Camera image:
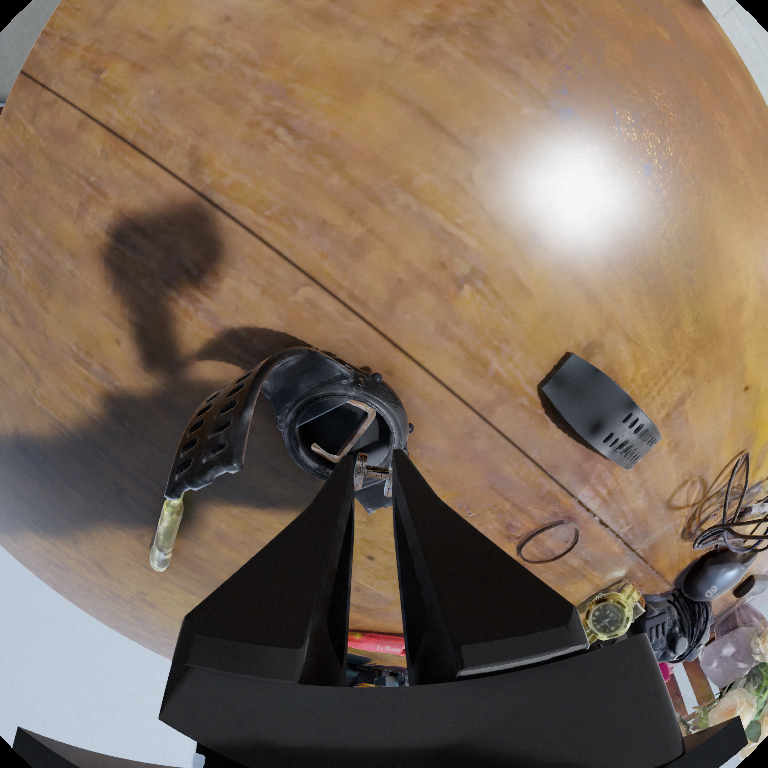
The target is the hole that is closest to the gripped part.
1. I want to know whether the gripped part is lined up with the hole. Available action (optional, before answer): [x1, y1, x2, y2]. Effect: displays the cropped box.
[290, 350, 540, 600]
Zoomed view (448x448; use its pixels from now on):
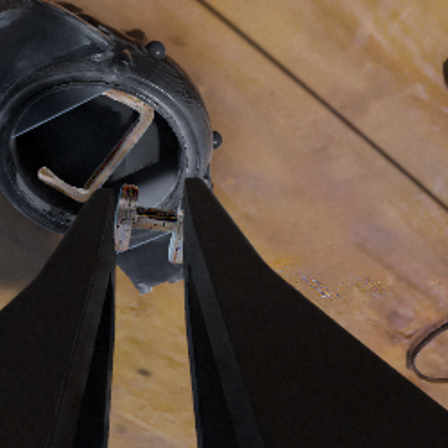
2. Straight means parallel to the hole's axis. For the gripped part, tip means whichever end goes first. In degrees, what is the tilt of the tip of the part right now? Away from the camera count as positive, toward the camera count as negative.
+7°
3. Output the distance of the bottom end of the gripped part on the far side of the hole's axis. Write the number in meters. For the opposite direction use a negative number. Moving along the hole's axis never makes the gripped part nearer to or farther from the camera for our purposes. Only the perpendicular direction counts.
-0.0016
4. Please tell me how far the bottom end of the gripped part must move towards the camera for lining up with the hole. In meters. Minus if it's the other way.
-0.0016
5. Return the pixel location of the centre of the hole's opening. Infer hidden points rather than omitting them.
(94, 162)
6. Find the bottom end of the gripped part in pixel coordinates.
(153, 219)
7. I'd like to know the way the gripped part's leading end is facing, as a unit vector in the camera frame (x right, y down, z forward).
[-0.03, -0.35, 0.94]
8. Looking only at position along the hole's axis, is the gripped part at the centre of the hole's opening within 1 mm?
No
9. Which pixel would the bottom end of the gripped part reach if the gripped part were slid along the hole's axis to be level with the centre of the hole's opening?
(155, 163)
